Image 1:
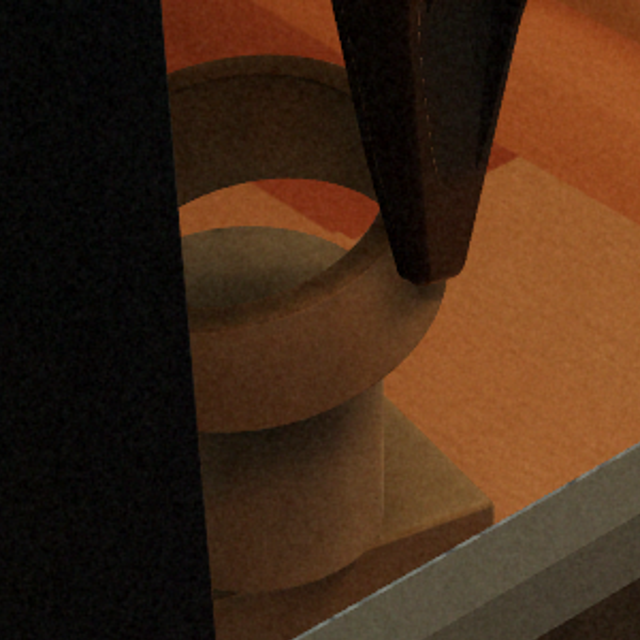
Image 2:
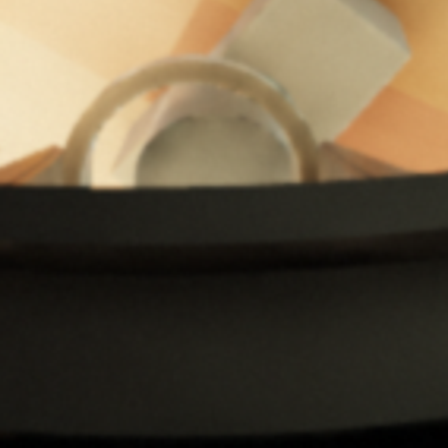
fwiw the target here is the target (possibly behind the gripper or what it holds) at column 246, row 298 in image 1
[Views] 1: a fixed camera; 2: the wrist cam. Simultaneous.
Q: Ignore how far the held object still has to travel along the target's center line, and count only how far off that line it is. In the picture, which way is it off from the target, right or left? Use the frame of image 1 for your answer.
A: right

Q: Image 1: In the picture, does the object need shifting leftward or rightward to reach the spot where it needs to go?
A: It needs shifting leftward.

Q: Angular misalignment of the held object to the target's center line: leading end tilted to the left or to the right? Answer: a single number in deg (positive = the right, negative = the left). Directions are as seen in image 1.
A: 11

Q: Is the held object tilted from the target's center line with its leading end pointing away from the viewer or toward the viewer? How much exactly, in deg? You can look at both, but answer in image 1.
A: 11 degrees away

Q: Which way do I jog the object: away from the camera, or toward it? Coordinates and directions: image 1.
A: away

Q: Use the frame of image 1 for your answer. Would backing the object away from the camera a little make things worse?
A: No
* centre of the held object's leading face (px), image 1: (258, 291)
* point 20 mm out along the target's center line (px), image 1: (243, 138)
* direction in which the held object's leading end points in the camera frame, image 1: [0.17, 0.67, 0.72]
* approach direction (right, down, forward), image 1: [0.00, 0.81, 0.58]
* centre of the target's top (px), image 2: (215, 188)
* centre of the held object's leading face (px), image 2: (191, 170)
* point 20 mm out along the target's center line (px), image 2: (204, 241)
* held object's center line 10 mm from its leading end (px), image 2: (191, 181)
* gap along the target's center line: 5 mm
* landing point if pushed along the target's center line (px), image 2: (194, 158)
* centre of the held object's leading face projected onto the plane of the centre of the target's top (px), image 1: (259, 334)

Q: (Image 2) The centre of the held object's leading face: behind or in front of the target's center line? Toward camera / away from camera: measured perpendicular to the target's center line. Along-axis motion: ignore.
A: in front

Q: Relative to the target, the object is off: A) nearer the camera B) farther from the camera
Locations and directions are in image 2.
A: A
